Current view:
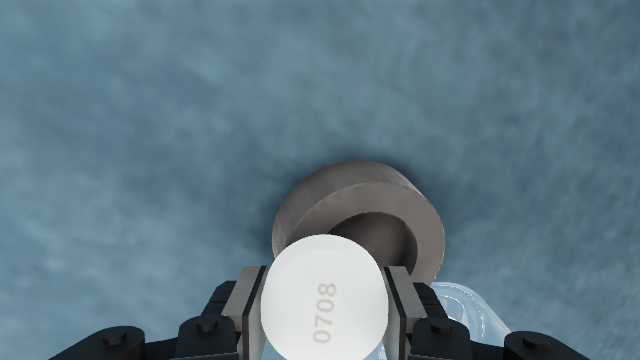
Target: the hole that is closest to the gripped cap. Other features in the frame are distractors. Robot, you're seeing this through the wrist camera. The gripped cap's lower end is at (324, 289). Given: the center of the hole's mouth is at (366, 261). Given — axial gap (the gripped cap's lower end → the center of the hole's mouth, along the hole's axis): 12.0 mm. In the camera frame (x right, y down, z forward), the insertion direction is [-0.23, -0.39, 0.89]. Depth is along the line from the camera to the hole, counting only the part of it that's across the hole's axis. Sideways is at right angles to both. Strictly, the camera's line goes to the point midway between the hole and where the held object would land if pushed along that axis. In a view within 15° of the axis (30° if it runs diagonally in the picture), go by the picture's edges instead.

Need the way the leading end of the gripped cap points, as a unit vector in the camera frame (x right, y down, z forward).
[0.01, -0.19, 0.98]
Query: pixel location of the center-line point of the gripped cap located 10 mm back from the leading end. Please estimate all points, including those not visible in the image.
(324, 303)
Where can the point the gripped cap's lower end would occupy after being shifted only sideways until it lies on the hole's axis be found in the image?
(378, 281)
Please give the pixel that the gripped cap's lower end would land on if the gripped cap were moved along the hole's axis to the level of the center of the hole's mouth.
(315, 267)
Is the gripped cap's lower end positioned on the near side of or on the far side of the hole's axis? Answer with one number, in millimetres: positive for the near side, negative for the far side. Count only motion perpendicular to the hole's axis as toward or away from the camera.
7.0
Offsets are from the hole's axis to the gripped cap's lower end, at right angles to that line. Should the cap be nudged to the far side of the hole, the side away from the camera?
Yes
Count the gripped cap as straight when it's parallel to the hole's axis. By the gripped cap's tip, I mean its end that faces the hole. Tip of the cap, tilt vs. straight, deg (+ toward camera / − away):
-17°
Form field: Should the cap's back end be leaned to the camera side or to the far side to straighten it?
The back end should be leaned 17° to the far side.
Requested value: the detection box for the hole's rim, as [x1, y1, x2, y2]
[312, 212, 417, 306]
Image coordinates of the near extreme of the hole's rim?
(346, 218)
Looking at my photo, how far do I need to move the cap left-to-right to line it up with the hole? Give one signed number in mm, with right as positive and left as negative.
+15.9 mm
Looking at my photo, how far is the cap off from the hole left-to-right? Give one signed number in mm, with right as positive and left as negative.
-15.9 mm
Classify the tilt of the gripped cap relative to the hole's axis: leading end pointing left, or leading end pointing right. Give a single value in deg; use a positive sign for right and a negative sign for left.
8
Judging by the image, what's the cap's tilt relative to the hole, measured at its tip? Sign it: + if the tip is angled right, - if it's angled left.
8°
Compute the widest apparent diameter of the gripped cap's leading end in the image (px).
117 px
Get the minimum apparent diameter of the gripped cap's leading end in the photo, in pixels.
109 px
